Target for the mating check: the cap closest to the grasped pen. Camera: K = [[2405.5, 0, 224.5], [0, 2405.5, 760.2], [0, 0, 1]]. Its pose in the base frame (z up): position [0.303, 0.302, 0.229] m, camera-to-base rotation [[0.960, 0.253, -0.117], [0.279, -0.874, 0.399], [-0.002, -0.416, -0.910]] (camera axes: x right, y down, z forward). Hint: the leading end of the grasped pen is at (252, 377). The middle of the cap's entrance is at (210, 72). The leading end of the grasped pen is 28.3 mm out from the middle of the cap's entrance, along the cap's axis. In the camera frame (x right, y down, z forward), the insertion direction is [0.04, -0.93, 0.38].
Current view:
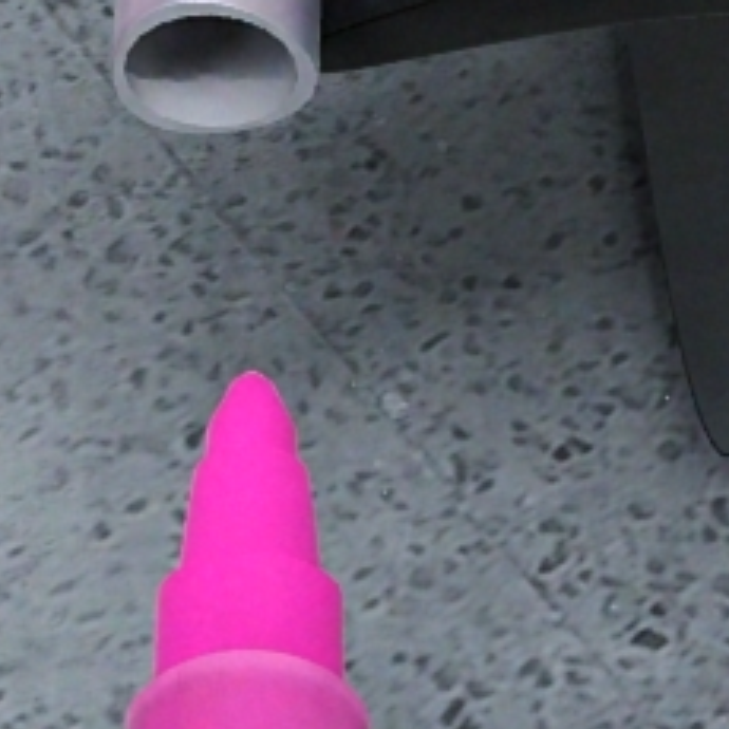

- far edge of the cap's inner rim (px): (209, 126)
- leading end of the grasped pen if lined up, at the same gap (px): (194, 414)
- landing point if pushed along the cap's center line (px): (265, 27)

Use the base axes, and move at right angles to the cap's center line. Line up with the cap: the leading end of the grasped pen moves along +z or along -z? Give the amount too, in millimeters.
5 mm -z

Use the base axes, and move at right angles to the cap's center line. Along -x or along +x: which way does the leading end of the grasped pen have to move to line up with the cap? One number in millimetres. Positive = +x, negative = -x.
-4

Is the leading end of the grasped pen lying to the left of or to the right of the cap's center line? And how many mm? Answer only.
4 mm right

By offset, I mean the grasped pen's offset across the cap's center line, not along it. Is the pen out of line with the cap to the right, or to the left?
right

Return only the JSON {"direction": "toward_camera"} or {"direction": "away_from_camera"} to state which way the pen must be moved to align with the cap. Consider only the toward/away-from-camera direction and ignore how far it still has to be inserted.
{"direction": "away_from_camera"}

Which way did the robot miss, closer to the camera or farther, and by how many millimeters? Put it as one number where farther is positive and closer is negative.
-5 mm

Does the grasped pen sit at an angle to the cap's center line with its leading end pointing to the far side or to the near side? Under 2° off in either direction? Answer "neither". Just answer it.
far side

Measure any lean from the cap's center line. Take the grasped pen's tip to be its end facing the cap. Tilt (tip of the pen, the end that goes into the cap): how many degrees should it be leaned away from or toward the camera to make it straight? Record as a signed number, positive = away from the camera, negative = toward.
-5°

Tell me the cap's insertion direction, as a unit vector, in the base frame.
[-0.24, 0.97, 0.04]

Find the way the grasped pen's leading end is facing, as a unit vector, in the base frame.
[-0.26, 0.96, -0.05]
